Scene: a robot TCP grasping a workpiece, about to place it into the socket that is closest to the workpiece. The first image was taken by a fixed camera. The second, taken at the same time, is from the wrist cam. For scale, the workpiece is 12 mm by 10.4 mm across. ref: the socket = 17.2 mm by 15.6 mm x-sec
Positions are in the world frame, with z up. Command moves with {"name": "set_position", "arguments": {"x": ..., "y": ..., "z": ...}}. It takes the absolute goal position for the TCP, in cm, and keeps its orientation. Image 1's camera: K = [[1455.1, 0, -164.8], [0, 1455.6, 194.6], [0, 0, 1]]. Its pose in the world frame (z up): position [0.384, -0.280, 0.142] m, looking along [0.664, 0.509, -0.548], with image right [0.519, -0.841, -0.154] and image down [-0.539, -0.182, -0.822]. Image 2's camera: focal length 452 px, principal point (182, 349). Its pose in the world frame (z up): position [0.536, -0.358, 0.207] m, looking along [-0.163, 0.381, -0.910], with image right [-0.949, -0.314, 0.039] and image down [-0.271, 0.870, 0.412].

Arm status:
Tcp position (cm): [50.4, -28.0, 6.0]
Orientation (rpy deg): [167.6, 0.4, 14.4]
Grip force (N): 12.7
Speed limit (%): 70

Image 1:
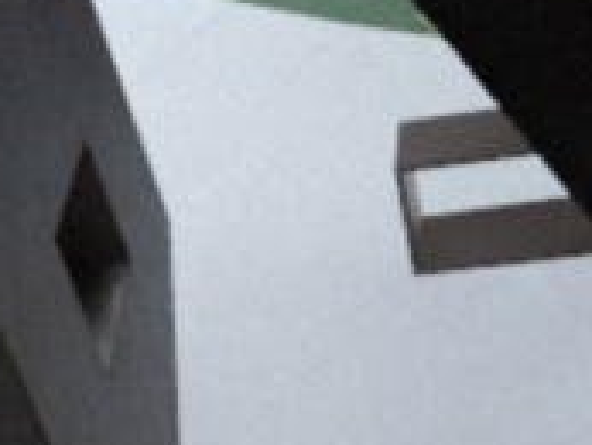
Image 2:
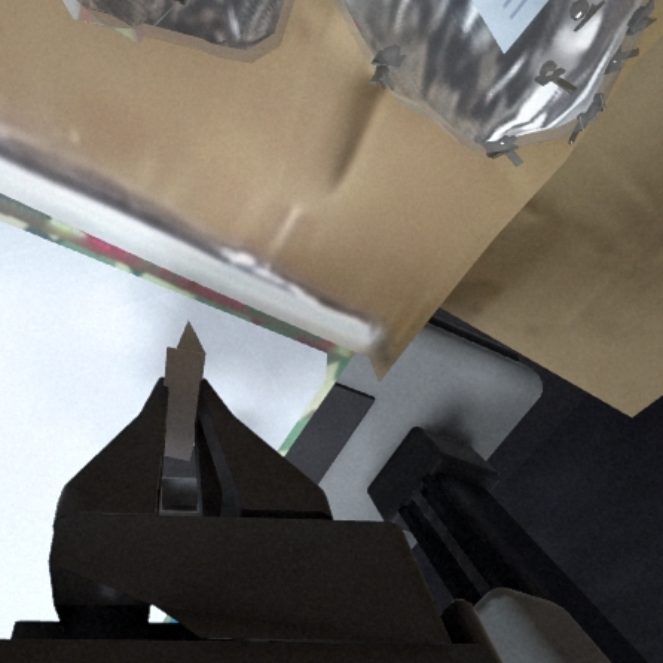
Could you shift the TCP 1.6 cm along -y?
{"name": "set_position", "arguments": {"x": 50.4, "y": -29.6, "z": 6.0}}
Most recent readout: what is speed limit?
70%
